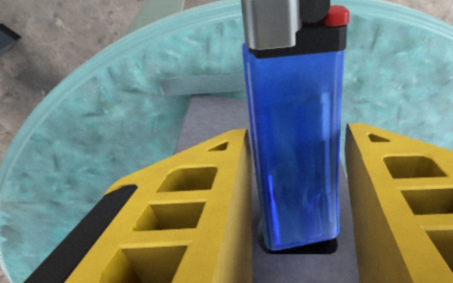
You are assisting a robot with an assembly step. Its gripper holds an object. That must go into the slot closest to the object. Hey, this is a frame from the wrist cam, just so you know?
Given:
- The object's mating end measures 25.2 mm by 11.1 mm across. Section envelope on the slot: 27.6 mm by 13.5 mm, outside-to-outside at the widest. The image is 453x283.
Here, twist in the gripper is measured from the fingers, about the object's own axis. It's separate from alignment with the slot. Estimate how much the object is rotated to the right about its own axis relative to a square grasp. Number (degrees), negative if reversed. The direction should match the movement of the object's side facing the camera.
8
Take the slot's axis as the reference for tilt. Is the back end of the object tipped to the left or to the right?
left
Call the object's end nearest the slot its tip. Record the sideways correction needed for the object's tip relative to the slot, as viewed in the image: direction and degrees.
Left, 12°
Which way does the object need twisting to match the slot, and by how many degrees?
Clockwise, 3°
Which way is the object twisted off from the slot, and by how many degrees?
Counterclockwise, 3°
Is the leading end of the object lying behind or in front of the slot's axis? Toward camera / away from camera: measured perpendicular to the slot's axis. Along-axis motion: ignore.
In front
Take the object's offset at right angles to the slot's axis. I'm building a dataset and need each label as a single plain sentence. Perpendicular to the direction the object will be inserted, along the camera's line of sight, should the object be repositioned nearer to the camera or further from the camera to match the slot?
It should be repositioned further from the camera.
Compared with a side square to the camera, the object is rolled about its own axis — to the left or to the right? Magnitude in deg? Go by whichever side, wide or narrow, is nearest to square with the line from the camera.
10° right
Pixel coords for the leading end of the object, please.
(301, 231)
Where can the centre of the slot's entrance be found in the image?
(297, 236)
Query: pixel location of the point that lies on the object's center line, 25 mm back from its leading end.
(299, 174)
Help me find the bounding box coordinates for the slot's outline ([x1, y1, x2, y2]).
[257, 218, 337, 254]
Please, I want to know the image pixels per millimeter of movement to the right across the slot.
3.0
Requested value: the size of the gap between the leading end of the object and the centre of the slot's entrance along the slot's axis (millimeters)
5.0
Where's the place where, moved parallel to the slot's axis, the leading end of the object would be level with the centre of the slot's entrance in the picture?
(298, 241)
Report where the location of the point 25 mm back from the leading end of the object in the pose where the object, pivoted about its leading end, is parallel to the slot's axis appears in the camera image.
(317, 175)
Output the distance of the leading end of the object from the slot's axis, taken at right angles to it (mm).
1.9
